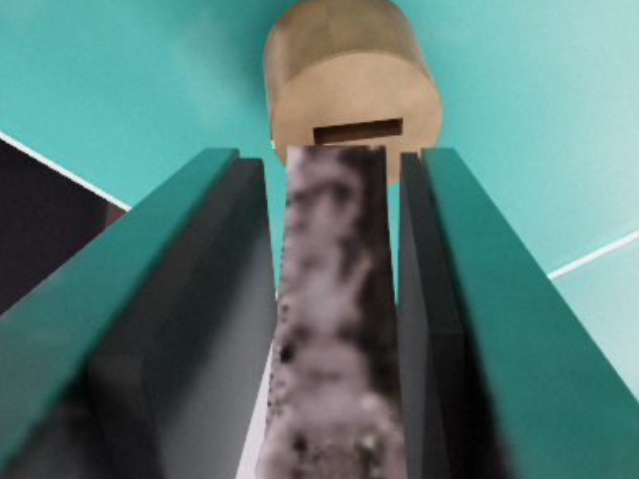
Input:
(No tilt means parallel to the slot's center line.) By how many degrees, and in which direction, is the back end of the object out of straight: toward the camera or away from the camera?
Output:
19°, away from the camera

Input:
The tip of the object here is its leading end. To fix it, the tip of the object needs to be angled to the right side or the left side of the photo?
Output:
It needs to be angled to the left side.

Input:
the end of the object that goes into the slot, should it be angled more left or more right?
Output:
left

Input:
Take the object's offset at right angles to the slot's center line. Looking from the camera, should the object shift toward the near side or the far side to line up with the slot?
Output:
Far side

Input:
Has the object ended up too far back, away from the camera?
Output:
No

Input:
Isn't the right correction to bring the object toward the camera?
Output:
No

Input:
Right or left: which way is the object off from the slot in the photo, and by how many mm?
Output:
Left, 4.0 mm
